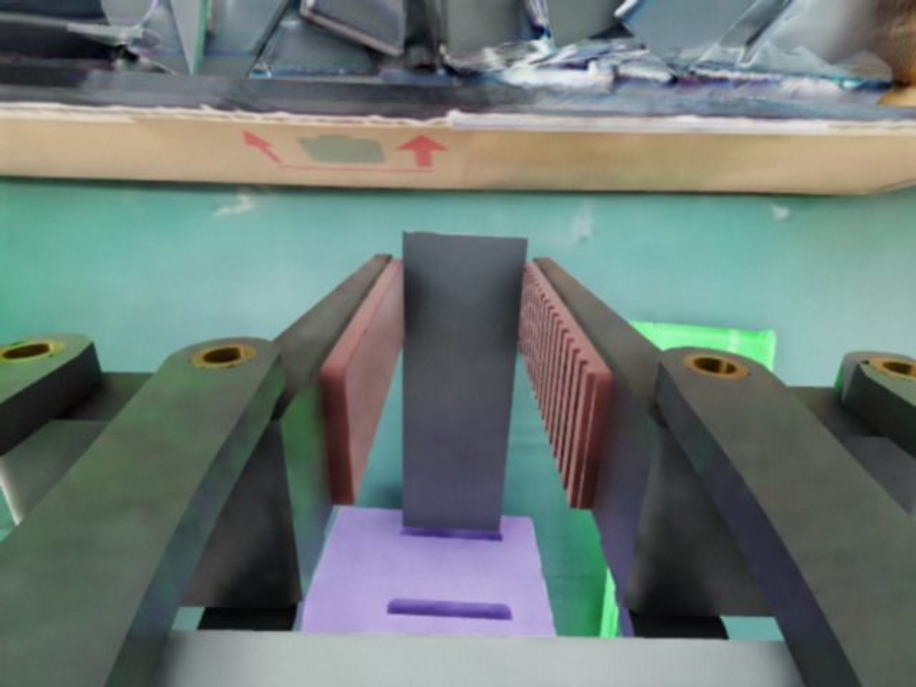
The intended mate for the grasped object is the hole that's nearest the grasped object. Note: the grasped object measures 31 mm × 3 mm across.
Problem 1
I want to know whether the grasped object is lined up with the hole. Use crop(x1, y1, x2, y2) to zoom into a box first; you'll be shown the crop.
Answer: crop(170, 160, 590, 580)
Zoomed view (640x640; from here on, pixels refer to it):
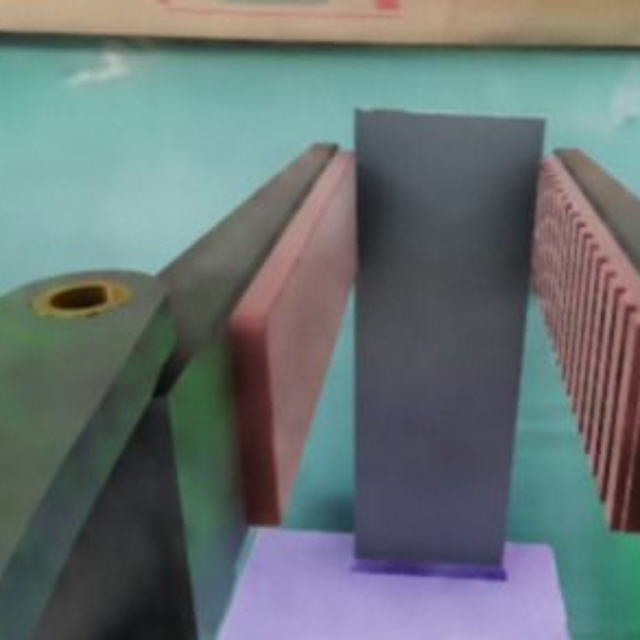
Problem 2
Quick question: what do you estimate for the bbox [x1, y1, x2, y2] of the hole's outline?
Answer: [349, 556, 507, 580]
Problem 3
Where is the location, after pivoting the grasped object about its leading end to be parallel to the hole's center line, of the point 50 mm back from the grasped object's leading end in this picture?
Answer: (445,339)
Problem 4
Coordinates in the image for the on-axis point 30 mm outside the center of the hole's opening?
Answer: (438,444)
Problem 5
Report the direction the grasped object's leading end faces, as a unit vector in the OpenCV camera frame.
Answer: [-0.04, 0.92, 0.38]
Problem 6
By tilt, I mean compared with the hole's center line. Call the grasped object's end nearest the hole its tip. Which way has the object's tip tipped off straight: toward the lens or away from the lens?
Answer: Away from the lens, by 4°.
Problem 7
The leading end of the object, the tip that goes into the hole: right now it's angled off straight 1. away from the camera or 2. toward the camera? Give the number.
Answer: 1
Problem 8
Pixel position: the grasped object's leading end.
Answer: (428,557)
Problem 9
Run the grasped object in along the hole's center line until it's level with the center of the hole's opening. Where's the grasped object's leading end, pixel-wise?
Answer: (427,569)
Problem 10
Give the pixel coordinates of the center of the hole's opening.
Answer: (428,568)
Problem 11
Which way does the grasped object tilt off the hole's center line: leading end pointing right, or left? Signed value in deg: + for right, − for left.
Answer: +1
